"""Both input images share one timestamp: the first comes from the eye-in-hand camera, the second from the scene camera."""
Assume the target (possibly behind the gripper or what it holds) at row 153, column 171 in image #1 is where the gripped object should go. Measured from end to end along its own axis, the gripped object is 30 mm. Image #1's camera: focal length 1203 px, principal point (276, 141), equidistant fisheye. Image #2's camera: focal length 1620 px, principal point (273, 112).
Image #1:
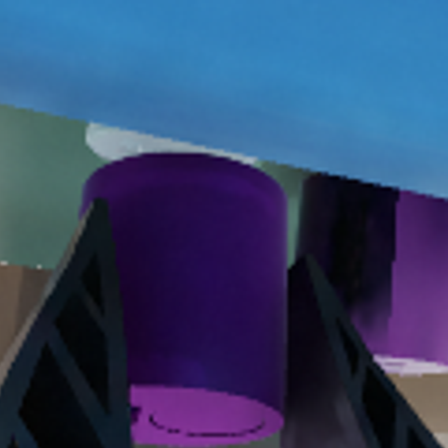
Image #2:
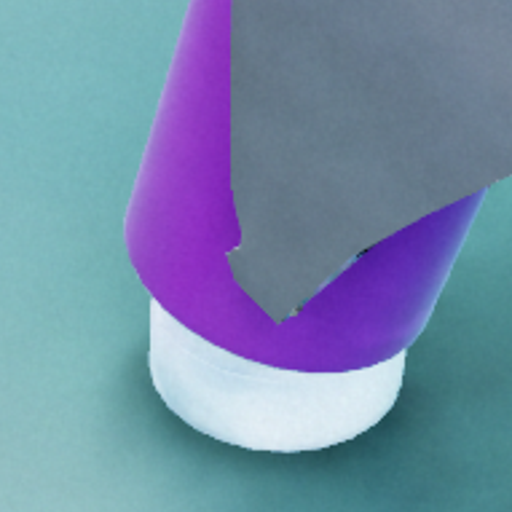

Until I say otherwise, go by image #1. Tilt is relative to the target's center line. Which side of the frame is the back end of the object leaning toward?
Right
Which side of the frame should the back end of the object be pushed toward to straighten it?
Left
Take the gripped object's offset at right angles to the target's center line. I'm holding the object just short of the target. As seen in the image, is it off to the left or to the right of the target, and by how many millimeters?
To the right, 2.4 mm
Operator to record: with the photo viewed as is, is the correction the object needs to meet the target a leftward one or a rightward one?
Leftward
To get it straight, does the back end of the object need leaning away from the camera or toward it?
Away from the camera
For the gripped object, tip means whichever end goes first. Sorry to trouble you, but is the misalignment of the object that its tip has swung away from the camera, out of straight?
Yes
